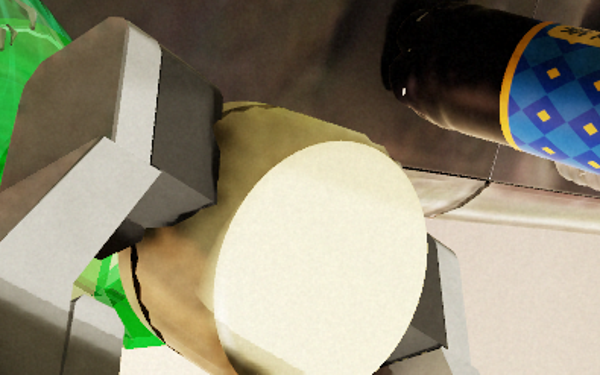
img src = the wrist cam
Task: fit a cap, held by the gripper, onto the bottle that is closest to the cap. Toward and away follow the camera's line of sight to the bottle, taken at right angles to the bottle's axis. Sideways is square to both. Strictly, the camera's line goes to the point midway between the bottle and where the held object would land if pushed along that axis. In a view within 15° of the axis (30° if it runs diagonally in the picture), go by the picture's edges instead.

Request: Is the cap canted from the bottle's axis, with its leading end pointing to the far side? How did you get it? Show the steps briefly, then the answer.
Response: If it were straight, the cap would be seen about 50° from end-on
It's seen about 36° from end-on
Its tail end leans 50 - 36 = 14° to the near side, so its leading end points to the far side
=> yes
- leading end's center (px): x=231, y=227
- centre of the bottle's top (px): x=178, y=253
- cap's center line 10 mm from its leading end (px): x=280, y=250
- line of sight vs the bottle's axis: 48°
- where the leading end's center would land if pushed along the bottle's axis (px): x=197, y=211
